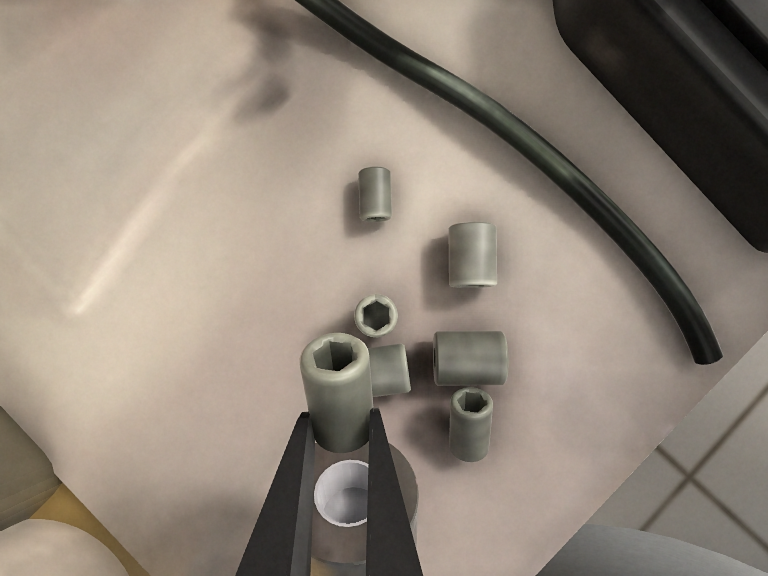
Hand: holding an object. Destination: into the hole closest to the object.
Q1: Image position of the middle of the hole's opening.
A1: (349, 491)
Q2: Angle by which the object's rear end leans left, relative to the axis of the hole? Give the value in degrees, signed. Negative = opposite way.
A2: 0
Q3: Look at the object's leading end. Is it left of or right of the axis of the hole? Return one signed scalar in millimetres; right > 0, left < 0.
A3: 0.5
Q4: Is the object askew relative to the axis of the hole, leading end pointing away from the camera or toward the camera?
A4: toward
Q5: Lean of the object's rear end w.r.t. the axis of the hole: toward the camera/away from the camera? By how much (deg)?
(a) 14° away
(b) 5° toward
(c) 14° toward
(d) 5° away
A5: d
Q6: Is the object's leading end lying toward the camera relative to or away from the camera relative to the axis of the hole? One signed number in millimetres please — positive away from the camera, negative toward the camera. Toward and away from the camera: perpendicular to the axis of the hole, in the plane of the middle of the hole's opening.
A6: -2.3
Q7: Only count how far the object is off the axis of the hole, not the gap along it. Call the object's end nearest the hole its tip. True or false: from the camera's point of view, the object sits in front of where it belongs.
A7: True
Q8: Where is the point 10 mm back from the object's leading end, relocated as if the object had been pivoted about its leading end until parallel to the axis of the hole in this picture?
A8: (339, 390)
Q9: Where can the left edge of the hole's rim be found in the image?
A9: (317, 497)
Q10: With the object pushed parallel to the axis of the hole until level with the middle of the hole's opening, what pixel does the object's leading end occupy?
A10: (353, 502)
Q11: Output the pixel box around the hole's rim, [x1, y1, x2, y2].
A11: [317, 462, 381, 523]
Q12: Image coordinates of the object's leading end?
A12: (344, 429)
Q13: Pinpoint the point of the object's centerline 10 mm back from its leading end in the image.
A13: (338, 386)
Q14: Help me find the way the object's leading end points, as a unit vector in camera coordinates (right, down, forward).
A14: [0.04, 0.80, 0.60]
